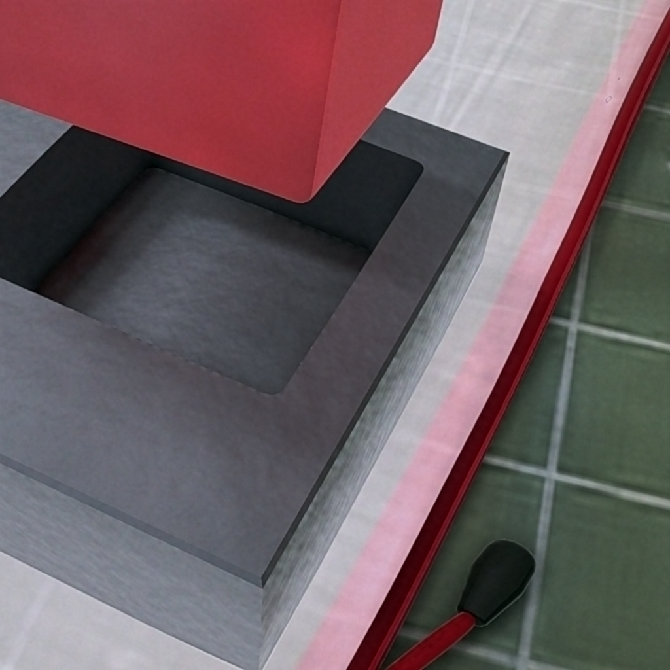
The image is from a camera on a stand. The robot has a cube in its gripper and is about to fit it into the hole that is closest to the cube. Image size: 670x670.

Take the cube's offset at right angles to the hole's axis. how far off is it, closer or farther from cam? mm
farther, 6 mm
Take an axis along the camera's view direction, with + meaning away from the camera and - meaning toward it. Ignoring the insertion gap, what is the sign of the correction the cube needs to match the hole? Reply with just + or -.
-
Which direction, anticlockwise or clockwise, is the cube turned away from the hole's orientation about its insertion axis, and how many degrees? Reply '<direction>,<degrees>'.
anticlockwise,3
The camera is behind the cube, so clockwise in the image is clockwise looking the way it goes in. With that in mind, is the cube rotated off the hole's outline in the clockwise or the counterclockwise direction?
It's rotated off in the counterclockwise direction.
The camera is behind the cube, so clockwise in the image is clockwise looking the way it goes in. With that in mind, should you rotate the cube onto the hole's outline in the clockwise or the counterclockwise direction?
Rotate it in the clockwise direction.
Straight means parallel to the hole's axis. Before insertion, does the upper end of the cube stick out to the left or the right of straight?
right
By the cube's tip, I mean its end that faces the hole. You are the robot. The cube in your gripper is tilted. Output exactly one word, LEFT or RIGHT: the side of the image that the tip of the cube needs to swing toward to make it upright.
RIGHT
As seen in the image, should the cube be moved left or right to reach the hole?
Left
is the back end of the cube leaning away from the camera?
yes
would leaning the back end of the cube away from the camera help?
no
